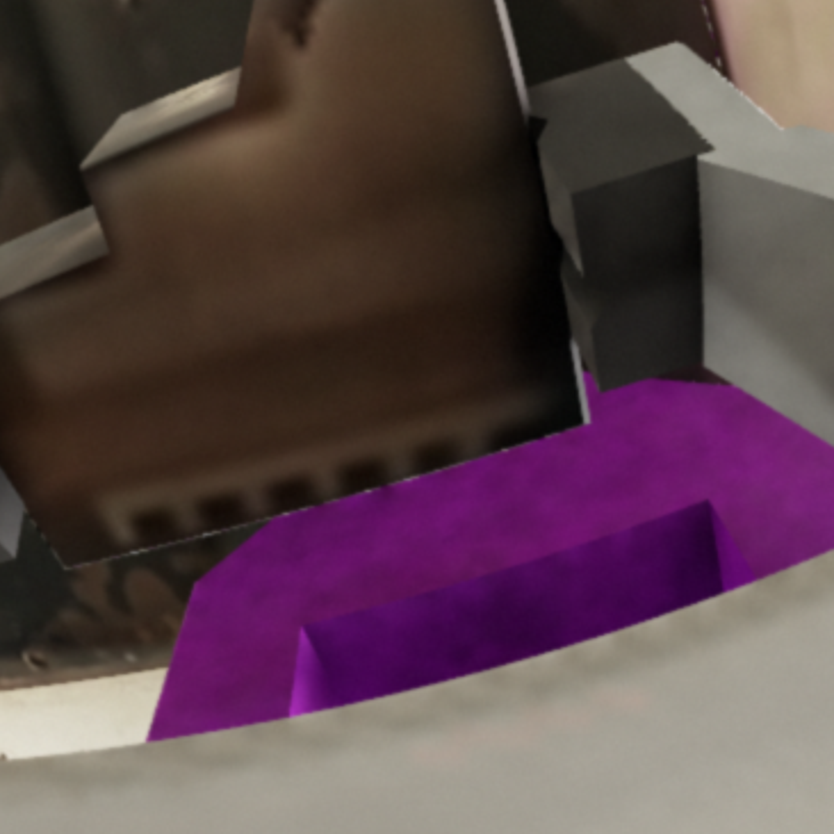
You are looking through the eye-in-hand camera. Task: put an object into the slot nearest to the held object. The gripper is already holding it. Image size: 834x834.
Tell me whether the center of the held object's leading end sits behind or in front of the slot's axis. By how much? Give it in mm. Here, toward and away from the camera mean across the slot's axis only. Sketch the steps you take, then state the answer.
Leading end at [311, 456], slot at [512, 615]
Gap along the axis ≈ 27.1 mm
Pushed straight in, it lands at [406, 663]
Its miss has a component of 3.6 px toward the viewer
Scale that way ≈ 5.95 px/mm
Offset = 3.6 / 5.95 = 0.6 mm
=> in front, 0.6 mm
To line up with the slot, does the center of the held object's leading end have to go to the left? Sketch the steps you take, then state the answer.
Leading end at [311, 456], slot at [512, 615]
Gap along the axis ≈ 27.1 mm
Pushed straight in, it lands at [406, 663]
Its miss has a component of 115.9 px to the left
Scale that way ≈ 9.42 px/mm
Offset = 115.9 / 9.42 = 12.3 mm
=> no
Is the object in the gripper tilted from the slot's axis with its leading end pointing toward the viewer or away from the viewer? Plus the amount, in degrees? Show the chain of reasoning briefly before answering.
If it were straight, the object would be seen about 65° from end-on
It's seen about 56° from end-on
Its tail end leans 65 - 56 = 9° toward the viewer, so its leading end points away from the viewer
=> away, 9°
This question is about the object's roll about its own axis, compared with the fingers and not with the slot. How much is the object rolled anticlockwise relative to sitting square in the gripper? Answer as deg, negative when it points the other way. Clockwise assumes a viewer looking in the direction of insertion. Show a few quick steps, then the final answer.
Across its leading end, its midline runs from [79, 519] to [567, 378]
Square in the fingers, that would run from [79, 518] to [568, 379]
So it's rolled about 0°
=> 0
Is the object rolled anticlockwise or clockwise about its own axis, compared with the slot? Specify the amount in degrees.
anticlockwise, 2°
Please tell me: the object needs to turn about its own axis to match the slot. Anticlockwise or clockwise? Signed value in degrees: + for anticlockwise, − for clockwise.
-2
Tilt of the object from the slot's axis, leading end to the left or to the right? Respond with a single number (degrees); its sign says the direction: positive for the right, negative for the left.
-1
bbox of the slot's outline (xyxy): [287, 499, 761, 727]
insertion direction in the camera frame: [0.36, 0.89, 0.29]
